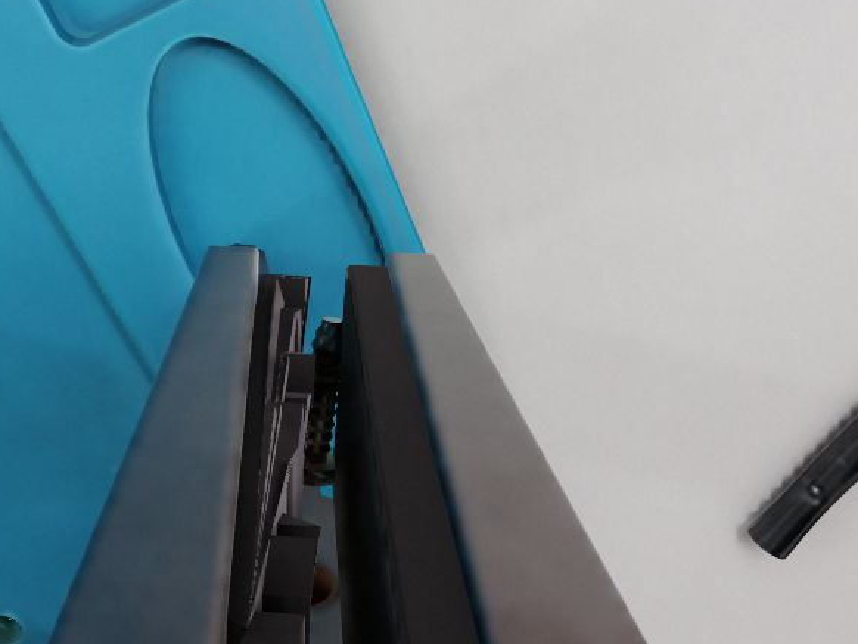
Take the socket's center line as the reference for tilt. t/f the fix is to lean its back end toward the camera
true
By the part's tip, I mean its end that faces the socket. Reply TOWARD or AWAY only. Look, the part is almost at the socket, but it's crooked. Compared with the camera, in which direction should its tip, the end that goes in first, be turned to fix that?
AWAY
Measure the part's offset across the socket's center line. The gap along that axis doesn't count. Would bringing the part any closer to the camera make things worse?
No
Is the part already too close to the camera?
No
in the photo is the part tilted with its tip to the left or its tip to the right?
right
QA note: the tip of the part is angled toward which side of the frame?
Right
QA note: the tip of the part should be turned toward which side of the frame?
Left
